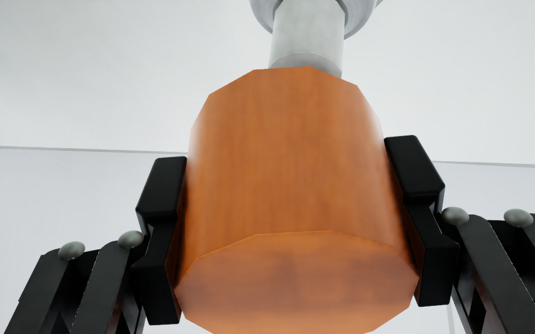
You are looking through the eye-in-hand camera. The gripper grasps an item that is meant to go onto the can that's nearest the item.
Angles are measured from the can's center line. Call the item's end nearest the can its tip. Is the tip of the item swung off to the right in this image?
No.
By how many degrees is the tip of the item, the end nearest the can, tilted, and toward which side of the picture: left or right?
7.2° to the left
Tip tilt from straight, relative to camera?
14.4° away from the camera.
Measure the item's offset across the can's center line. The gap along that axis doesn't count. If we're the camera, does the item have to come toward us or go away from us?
toward us
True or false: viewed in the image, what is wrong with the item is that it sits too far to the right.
False
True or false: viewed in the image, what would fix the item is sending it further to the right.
True
